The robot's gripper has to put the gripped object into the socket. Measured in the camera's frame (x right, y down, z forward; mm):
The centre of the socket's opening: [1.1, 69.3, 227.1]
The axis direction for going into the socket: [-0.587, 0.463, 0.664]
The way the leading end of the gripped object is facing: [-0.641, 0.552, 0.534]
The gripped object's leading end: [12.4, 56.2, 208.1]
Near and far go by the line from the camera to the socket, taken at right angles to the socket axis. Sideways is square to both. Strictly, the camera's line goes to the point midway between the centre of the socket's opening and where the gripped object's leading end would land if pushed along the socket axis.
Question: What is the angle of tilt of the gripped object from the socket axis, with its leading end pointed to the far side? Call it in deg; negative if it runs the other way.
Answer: -8

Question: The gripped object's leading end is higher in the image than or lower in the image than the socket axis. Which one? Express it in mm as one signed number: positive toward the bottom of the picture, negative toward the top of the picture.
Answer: -2.0

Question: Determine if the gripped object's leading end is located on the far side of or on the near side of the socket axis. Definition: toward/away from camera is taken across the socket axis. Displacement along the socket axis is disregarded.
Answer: near side

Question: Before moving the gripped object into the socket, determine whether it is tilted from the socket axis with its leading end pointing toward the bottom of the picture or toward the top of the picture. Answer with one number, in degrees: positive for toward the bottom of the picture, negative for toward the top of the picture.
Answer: 5
